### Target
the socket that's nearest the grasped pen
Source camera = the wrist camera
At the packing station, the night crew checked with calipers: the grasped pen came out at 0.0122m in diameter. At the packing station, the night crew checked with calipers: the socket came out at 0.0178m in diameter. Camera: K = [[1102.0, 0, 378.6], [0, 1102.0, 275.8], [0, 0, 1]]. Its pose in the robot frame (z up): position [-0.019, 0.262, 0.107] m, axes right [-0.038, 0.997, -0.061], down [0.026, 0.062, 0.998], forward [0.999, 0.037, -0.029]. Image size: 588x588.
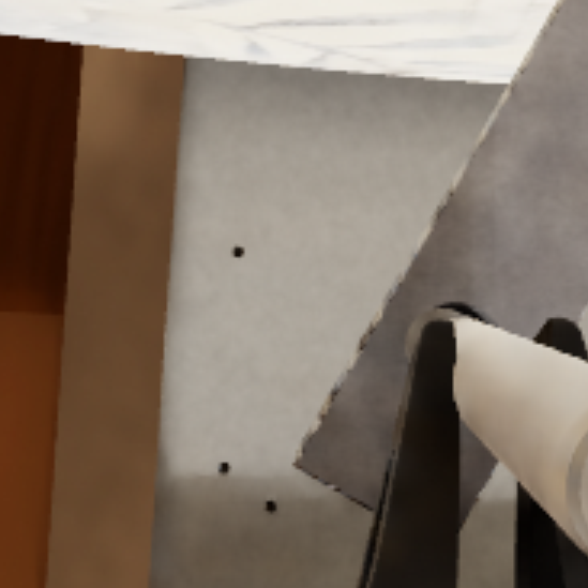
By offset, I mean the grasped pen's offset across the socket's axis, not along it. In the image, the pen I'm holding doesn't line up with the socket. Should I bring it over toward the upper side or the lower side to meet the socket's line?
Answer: lower
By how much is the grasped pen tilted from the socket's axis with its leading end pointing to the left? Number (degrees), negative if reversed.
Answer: 1
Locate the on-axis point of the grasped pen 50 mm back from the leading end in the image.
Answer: (484, 374)
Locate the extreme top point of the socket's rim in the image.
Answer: (455, 302)
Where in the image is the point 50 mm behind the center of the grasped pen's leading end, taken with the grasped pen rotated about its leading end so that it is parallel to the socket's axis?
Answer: (476, 357)
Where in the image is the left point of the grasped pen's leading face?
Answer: (404, 343)
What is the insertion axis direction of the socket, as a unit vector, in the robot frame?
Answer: [1.00, 0.00, 0.00]
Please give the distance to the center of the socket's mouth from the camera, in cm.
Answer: 19.9 cm
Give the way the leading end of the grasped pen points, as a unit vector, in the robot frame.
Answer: [1.00, -0.02, -0.04]
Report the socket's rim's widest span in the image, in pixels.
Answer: 100 px
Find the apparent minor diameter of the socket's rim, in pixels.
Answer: 98 px
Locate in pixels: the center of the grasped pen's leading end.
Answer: (439, 343)
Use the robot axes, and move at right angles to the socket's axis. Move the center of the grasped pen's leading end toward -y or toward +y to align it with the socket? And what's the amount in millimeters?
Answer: +y, 4.1 mm
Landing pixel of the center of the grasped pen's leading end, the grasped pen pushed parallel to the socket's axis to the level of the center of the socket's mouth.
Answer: (434, 341)
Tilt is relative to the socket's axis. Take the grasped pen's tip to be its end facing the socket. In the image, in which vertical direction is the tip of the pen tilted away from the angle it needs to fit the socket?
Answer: Up
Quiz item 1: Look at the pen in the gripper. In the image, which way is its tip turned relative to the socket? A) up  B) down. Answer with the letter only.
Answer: A
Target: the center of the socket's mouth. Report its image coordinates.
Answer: (456, 352)
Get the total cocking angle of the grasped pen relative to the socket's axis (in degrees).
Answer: 3 degrees
